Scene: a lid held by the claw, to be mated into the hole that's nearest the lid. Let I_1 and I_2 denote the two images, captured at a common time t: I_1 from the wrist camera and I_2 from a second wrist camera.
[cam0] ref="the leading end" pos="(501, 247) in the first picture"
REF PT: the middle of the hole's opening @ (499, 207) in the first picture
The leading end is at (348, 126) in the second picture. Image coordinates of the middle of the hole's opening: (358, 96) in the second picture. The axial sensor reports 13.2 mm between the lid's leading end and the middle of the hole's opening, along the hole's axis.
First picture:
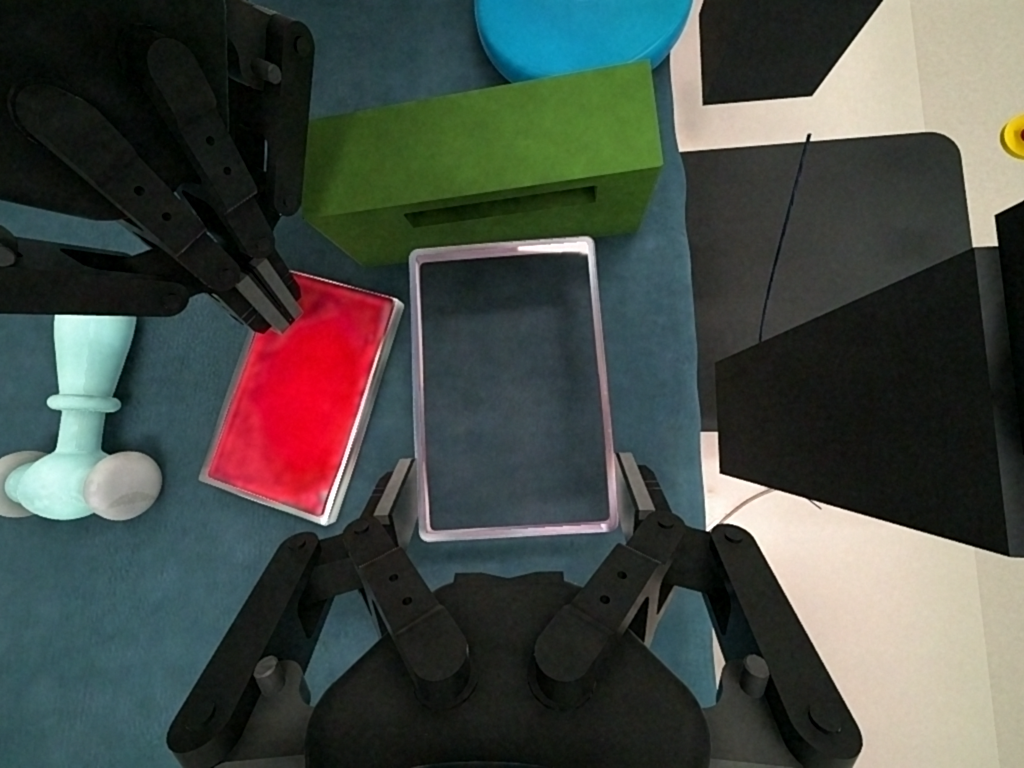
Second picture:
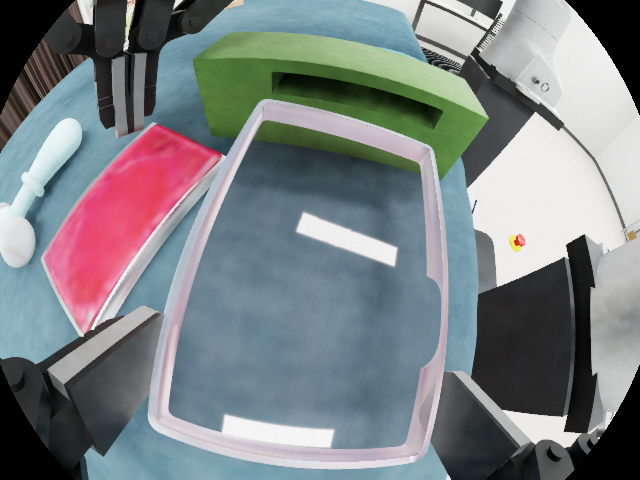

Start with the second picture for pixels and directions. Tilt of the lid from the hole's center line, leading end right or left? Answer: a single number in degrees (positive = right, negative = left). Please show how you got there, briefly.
Leading end at (348, 126)
50 mm back along its center line: (334, 219)
If it were straight, that would be at (336, 219)
The difference has a component of 2.9 px left
At about 3.04 px/mm, that's 2.9 / 3.04 = 1.0 mm
Its rear end leans asin(1.0 / 50) = 1° that way, so its leading end points right
So: +1

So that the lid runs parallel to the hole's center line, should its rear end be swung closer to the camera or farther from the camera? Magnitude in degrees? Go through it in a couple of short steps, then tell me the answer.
Leading end at (348, 126)
50 mm back along its center line: (334, 219)
If it were straight, that would be at (336, 219)
The difference has a component of 0.4 px farther from the camera
At about 1.54 px/mm, that's 0.4 / 1.54 = 0.3 mm
Its rear end leans asin(0.3 / 50) = 0° that way
So: 0°

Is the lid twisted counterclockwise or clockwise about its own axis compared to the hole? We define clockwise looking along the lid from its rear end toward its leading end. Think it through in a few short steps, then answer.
Across its leading end, its midline runs from (263, 107) to (426, 153)
Matched to the hole, that would run from (263, 112) to (428, 149)
So it's rolled about 4° clockwise
So: clockwise

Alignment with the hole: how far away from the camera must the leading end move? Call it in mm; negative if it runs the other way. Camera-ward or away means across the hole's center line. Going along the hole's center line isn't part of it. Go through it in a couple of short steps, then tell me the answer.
The second picture: leading end at (348, 126), hole at (358, 96)
The first picture: leading end at (501, 247), hole at (499, 207)
Let g be the gap along the axis, d the offset away from the second picture's camera, and s the offset to the right in the second picture
s ≈ -3.3 mm
In the second picture it looks 14.6 mm out along the axis: 0.49 g + 0.87 d + 0.03 s = 14.6
In the first picture it looks 16.4 mm out along the axis: 0.87 g + 0.48 d - 0.12 s = 16.4
Solving: g = 13.2 mm, d = 9.5 mm
So: -9.5

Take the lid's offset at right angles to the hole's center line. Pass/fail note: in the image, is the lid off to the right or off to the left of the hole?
Off to the left

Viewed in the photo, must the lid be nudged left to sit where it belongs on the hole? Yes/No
No
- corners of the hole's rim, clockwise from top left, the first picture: (402, 213), (598, 184), (595, 202), (413, 228)
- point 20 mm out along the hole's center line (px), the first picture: (503, 251)
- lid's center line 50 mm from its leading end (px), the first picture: (507, 355)
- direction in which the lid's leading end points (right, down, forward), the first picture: [-0.06, -0.99, 0.11]
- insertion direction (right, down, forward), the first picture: [-0.08, -0.99, 0.12]
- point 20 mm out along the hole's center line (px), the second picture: (357, 119)
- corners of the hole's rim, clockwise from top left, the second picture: (271, 71), (444, 110), (433, 129), (271, 93)
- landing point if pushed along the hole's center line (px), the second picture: (350, 111)
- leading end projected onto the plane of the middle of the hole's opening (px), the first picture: (498, 219)
